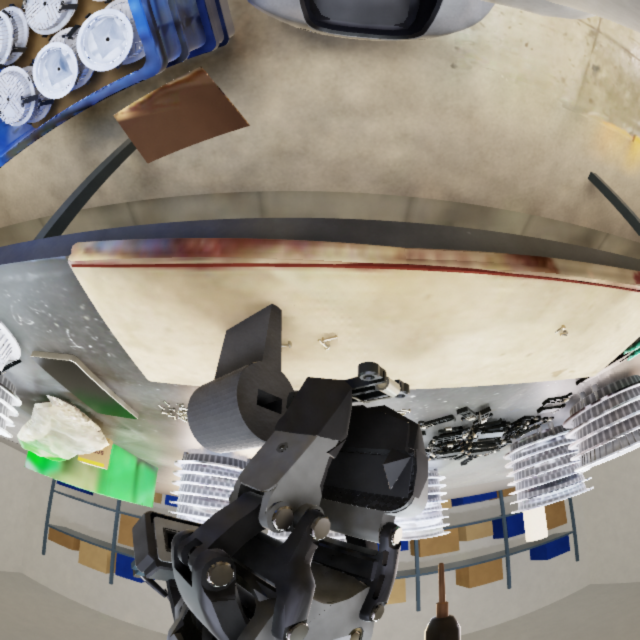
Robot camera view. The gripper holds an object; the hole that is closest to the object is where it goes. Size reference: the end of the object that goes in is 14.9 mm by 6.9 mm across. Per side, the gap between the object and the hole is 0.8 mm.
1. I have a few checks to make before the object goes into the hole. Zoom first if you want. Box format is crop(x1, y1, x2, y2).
crop(220, 320, 420, 520)
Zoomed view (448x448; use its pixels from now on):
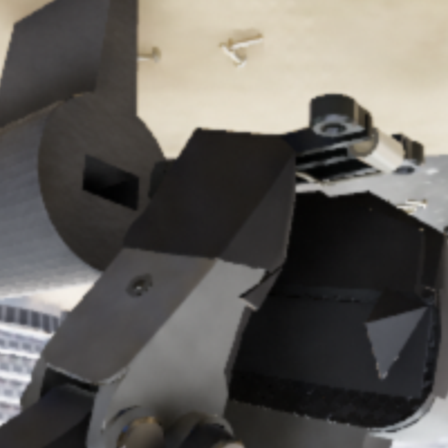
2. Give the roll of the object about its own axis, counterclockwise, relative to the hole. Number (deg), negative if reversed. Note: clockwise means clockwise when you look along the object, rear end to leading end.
+1
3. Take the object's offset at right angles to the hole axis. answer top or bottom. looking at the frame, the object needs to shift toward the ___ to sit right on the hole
top
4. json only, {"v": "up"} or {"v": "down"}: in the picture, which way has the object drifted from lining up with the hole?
{"v": "down"}
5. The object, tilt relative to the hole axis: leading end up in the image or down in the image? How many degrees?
up, 5°
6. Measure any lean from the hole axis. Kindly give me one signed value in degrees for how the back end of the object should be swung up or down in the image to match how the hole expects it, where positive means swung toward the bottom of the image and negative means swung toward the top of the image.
-5°
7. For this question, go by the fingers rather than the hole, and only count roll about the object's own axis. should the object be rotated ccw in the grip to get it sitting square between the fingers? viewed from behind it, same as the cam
no
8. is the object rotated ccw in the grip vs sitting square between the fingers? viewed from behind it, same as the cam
yes
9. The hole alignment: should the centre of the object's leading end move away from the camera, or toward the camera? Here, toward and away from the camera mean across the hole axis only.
away
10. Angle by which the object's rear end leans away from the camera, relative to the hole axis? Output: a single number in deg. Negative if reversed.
-4
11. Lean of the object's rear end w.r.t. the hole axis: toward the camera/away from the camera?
toward
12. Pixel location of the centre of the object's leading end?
(174, 190)
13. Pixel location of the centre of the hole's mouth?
(111, 183)
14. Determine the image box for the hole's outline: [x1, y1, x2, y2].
[82, 153, 139, 211]
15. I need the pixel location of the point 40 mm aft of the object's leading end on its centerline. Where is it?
(348, 156)
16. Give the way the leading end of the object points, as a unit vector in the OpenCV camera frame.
[-0.77, 0.30, 0.57]
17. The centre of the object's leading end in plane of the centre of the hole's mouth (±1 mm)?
no
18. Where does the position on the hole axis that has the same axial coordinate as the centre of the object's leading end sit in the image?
(175, 162)
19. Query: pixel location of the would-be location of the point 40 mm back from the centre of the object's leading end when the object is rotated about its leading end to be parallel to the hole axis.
(348, 134)
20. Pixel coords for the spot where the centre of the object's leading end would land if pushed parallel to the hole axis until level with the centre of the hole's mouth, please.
(110, 209)
